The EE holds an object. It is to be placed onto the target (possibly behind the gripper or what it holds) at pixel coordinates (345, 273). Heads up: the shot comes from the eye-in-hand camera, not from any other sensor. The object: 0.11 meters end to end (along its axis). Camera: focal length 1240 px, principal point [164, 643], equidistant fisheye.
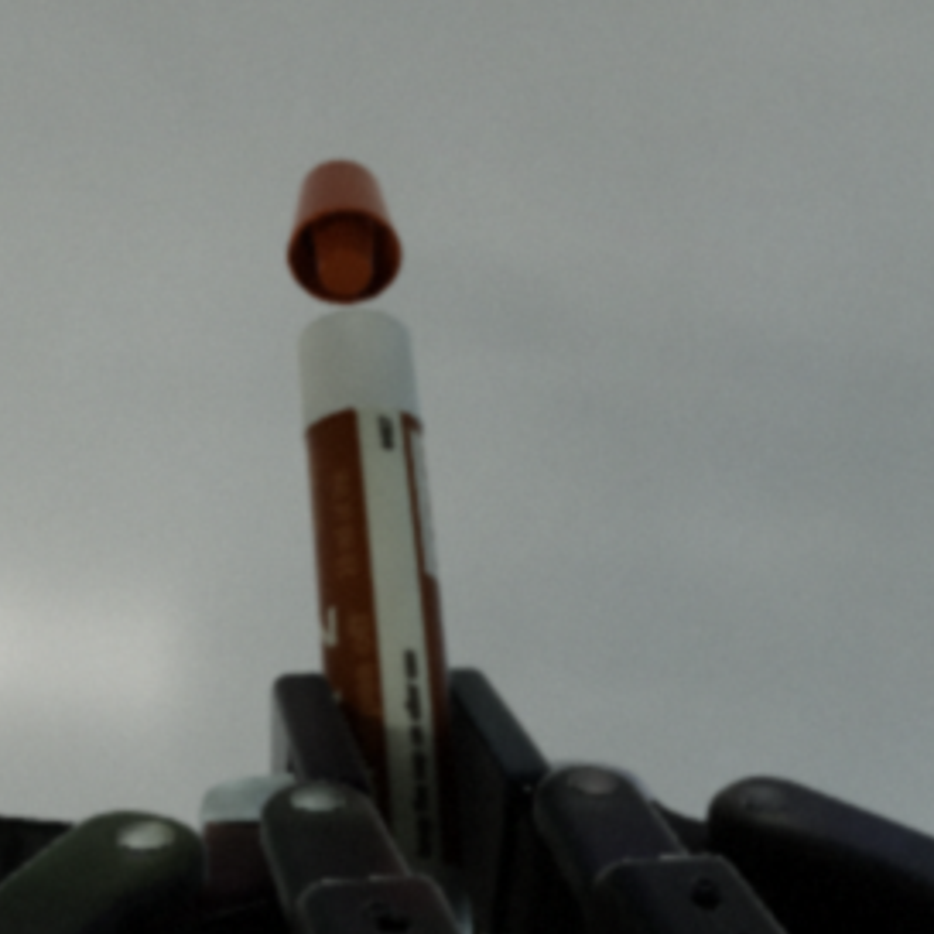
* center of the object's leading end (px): [353, 339]
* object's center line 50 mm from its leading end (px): [383, 654]
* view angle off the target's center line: 30°
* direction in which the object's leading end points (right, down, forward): [-0.02, -0.94, 0.33]
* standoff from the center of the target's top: 17.1 mm
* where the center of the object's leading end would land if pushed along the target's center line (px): [349, 282]
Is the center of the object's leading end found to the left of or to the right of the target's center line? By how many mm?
right, 0.6 mm
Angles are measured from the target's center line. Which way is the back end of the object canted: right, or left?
It's canted right.
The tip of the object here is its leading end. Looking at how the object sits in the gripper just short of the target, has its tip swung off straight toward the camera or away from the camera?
Its tip has swung 24° toward the camera.
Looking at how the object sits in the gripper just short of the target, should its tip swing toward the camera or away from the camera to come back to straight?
Its tip should swing 24° away from the camera.
